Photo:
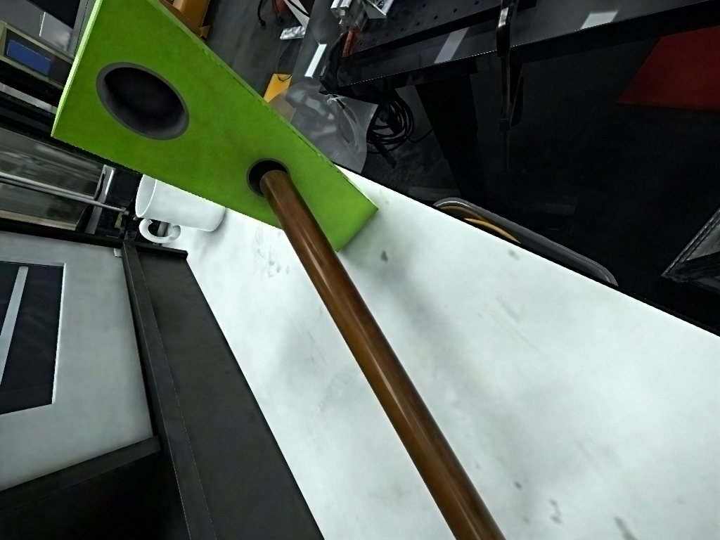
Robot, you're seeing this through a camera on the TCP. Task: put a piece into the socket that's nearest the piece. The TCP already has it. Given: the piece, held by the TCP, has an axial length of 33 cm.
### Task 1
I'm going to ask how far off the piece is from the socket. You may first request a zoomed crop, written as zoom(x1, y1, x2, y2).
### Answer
zoom(220, 120, 340, 240)
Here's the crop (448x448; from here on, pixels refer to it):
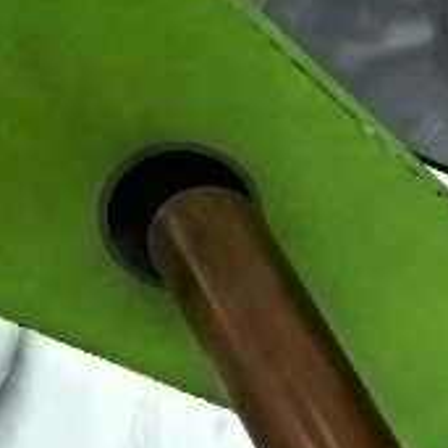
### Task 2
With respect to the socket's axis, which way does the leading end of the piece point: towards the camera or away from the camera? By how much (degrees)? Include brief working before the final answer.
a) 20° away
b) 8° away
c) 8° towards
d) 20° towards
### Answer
Leading end at (203, 228)
30 mm back along its center line: (291, 382)
If it were straight, that would be at (286, 359)
The difference has a component of 24.1 px away from the camera
At about 6.09 px/mm, that's 24.1 / 6.09 = 4.0 mm
Its back end leans asin(4.0 / 30) = 8° that way, so its leading end points towards the camera
=> c
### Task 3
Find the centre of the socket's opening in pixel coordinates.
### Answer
(185, 221)
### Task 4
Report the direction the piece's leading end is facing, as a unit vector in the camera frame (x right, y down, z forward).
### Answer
[-0.51, -0.79, 0.35]
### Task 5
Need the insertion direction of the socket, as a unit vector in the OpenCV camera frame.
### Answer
[-0.52, -0.72, 0.47]
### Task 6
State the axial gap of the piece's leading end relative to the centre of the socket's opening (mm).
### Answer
3.3
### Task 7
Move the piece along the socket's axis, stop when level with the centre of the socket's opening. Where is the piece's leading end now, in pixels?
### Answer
(195, 216)
